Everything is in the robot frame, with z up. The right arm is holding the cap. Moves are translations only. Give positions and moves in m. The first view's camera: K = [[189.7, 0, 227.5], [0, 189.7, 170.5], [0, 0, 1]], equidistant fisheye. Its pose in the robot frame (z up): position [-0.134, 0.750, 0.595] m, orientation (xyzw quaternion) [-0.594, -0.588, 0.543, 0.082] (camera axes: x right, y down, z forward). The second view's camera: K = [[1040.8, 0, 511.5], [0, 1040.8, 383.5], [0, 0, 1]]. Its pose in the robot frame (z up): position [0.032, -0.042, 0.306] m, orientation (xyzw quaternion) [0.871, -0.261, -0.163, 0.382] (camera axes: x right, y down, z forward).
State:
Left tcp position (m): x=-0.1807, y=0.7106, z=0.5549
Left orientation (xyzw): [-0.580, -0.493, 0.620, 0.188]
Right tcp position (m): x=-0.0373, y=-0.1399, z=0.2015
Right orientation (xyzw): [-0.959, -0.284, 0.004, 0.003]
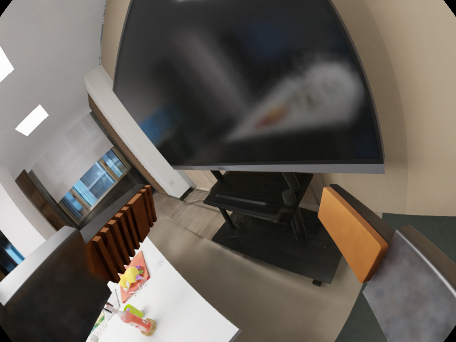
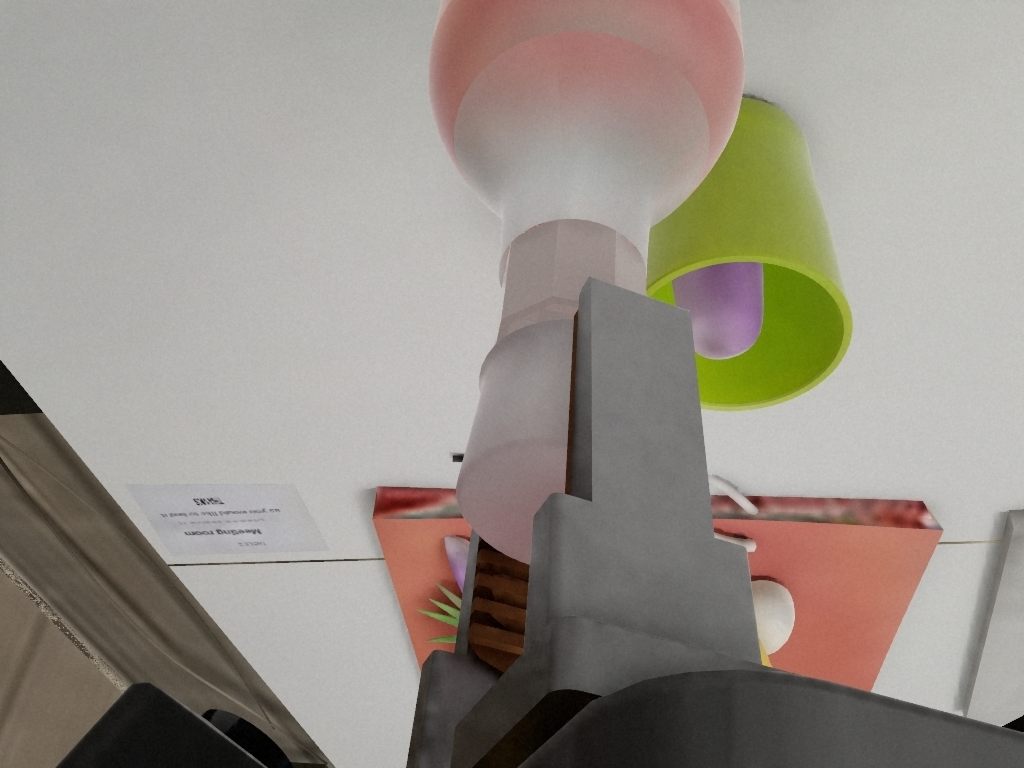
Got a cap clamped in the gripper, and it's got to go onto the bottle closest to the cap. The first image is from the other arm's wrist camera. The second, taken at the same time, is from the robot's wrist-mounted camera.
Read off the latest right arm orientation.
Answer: [-0.959, -0.284, 0.004, 0.003]

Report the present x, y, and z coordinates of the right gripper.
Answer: x=-0.0373, y=-0.1399, z=0.2015

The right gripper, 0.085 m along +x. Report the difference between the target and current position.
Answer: x=0.0850, y=0.0000, z=0.0000
